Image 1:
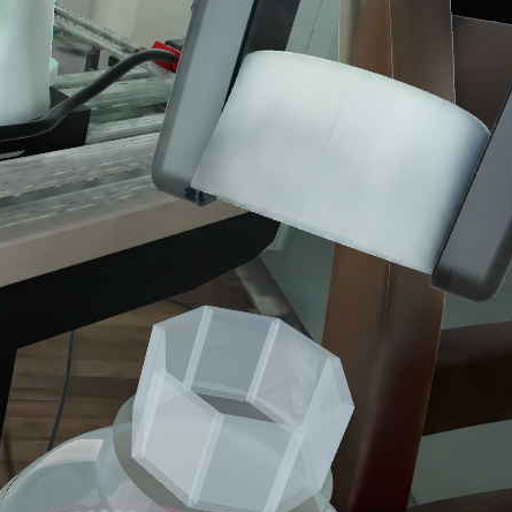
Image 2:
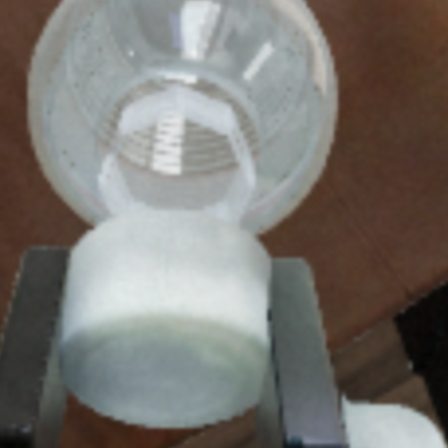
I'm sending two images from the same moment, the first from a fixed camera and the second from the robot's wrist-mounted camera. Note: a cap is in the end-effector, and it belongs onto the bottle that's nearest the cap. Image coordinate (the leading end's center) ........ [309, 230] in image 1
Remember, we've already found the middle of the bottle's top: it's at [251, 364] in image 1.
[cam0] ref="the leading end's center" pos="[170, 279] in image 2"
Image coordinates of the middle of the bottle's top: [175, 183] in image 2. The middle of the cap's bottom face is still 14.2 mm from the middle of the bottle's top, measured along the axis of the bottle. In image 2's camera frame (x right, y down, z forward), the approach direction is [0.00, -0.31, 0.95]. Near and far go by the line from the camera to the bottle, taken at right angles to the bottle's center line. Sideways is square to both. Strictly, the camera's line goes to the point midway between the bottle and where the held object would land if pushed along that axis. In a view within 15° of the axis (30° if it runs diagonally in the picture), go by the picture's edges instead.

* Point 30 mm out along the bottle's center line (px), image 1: [330, 125]
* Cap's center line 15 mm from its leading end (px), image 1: [358, 107]
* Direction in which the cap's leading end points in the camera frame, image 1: [-0.34, 0.93, 0.12]
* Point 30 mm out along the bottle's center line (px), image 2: [169, 265]
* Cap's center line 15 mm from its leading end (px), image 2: [167, 367]
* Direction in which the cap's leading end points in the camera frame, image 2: [0.01, -0.68, 0.73]
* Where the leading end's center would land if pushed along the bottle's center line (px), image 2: [173, 240]
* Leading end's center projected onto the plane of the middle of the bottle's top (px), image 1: [276, 329]
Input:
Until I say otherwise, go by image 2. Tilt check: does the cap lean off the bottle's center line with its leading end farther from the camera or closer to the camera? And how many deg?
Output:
Closer, 25 deg
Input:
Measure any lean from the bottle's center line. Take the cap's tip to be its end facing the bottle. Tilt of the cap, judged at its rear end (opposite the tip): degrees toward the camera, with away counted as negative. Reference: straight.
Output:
-25°
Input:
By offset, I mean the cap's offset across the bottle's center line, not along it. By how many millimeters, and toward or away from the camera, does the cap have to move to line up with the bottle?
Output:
9.4 mm toward the camera.
